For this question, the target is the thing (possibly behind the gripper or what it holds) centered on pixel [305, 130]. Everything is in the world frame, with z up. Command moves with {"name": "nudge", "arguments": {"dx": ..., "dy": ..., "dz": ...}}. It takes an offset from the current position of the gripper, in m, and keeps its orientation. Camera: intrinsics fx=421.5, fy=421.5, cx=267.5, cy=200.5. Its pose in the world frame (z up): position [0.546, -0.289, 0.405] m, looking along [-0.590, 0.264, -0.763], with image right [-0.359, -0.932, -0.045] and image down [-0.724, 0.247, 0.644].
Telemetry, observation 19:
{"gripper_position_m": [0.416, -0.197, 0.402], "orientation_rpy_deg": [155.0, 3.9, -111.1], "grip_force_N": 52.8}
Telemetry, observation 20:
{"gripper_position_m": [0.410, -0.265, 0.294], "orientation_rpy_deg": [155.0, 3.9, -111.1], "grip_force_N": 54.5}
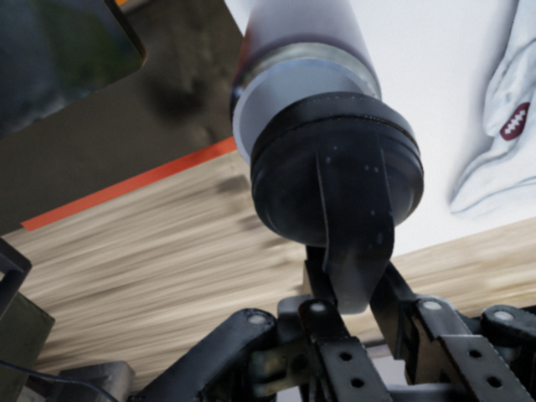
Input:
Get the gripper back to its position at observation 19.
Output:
{"name": "nudge", "arguments": {"dx": 0.006, "dy": 0.068, "dz": 0.108}}
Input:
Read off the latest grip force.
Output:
54.5 N
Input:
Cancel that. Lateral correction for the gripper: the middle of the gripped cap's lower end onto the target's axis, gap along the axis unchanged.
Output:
{"name": "nudge", "arguments": {"dx": 0.002, "dy": 0.011, "dz": 0.000}}
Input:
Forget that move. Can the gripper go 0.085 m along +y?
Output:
{"name": "nudge", "arguments": {"dx": 0.000, "dy": 0.085, "dz": 0.000}}
